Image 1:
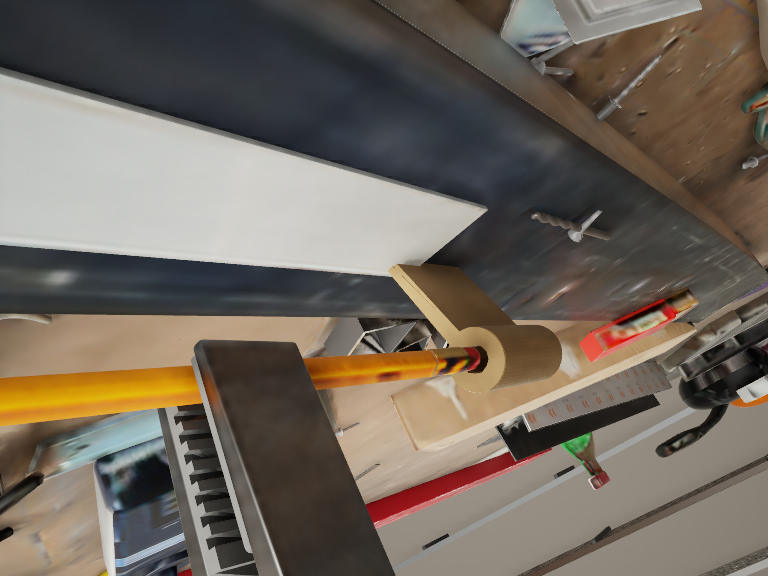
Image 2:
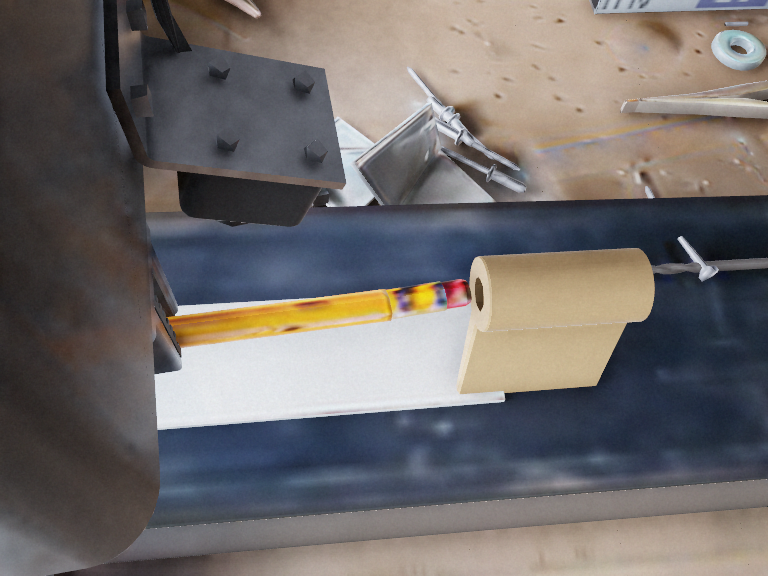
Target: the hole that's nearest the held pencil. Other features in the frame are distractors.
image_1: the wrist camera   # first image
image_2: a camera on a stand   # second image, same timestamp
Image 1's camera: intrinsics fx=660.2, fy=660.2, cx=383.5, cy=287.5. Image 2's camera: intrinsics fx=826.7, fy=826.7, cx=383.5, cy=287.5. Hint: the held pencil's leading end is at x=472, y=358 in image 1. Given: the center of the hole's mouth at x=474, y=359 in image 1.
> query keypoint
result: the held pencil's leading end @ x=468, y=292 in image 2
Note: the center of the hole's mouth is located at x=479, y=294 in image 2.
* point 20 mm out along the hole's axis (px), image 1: x=441, y=363
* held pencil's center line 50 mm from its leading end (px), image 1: x=362, y=368
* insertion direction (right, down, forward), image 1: [0.59, 0.03, 0.80]
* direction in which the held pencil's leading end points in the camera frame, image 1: [0.65, 0.03, 0.76]
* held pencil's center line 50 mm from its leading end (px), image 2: x=287, y=317
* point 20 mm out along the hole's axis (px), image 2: x=407, y=298
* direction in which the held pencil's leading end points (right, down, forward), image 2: [0.98, -0.14, 0.15]
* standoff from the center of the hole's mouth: 2.8 mm
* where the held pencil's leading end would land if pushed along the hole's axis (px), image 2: x=478, y=291
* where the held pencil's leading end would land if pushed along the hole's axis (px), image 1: x=476, y=357
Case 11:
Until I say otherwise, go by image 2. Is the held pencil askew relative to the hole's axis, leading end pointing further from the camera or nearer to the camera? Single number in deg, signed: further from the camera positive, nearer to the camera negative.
0
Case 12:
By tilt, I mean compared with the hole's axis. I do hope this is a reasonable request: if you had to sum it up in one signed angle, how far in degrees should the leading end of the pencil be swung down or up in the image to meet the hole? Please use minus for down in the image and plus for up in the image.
-5°
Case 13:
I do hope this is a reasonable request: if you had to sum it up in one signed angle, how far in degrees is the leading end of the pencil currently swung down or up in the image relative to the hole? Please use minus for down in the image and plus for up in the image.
+5°
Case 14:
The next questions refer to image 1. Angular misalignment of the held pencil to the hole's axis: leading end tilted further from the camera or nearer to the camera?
nearer
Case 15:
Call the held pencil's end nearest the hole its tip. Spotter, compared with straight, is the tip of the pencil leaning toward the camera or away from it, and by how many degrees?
Toward the camera, 5°
